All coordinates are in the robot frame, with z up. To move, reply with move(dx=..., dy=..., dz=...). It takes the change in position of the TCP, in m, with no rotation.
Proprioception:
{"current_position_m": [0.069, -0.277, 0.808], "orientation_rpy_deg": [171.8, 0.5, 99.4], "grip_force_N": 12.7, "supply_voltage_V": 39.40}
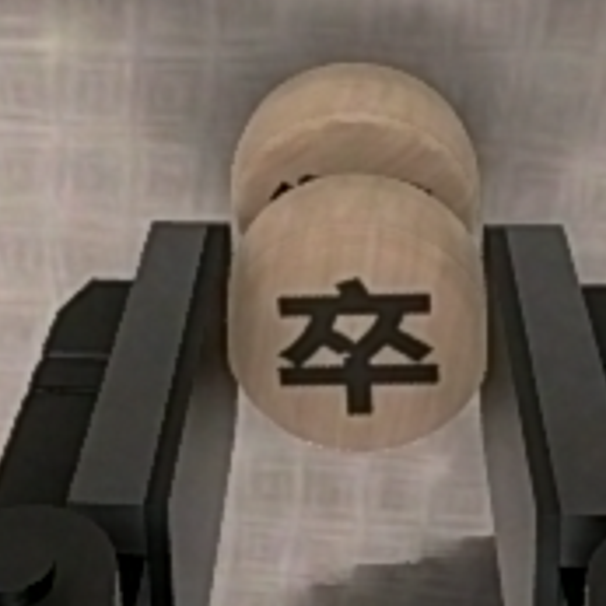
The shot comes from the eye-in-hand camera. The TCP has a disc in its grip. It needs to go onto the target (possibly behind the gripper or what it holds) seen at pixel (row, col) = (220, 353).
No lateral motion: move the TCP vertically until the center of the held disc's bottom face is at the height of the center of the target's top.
move(dx=0.000, dy=0.000, dz=-0.004)
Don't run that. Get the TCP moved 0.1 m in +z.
move(dx=0.000, dy=0.000, dz=0.100)
